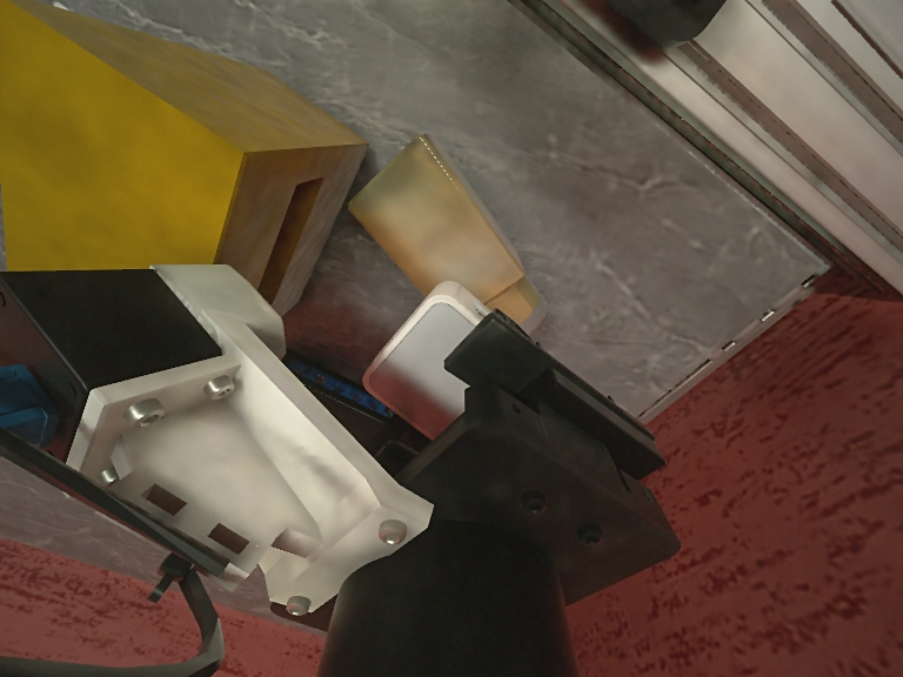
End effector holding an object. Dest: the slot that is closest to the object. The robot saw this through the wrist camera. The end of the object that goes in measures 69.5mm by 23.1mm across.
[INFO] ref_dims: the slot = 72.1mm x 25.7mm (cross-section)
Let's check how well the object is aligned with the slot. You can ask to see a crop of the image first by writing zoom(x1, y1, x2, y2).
zoom(210, 130, 560, 480)
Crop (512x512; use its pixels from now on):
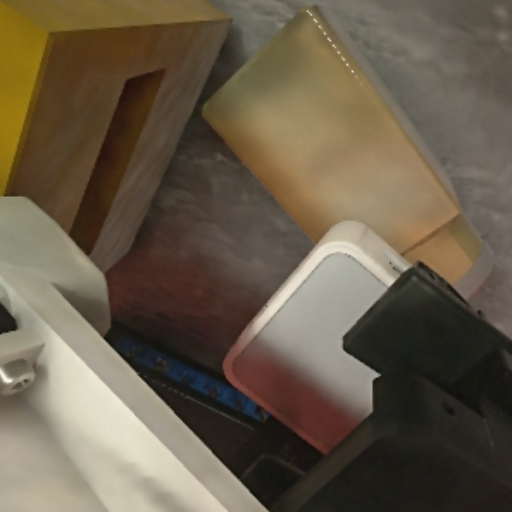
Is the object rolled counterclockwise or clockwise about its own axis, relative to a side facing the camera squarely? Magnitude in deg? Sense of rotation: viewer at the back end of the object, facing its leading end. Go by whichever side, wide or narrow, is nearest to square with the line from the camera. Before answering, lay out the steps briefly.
Across its leading end, its midline runs from (230, 347) to (333, 227)
Square to the camera, that would run from (220, 363) to (334, 222)
So it's rolled about 30° counterclockwise
So: counterclockwise, 30°
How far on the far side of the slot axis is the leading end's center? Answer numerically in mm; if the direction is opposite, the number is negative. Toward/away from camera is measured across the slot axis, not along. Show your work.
Leading end at (278, 292), slot at (106, 181)
Gap along the axis ≈ 61.4 mm
Pushed straight in, it lands at (105, 190)
Its miss has a component of 4.3 px away from the camera
Scale that way ≈ 1.0 px/mm
Offset = 4.3 / 1.0 = 4.3 mm
So: 4.3
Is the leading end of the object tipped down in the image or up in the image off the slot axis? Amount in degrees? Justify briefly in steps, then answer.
Leading end at (278, 292)
20 mm back along its center line: (323, 328)
If it were straight, that would be at (328, 321)
The difference has a component of 8.2 px down in the image
At about 2.91 px/mm, that's 8.2 / 2.91 = 2.8 mm
Its back end leans asin(2.8 / 20) = 8° that way, so its leading end points up in the image
So: up, 8°
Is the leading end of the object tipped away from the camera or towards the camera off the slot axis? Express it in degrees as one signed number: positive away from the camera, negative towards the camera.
2
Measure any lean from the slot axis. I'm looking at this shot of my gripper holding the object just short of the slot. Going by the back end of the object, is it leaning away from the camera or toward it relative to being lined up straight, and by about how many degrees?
Toward the camera, 2°
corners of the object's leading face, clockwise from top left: (339, 217), (326, 238), (218, 364), (240, 333)
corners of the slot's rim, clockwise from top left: (126, 78), (168, 67), (92, 252), (49, 287)
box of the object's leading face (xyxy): [218, 217, 339, 364]
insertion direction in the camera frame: [-0.83, -0.50, -0.23]
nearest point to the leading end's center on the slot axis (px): (282, 286)
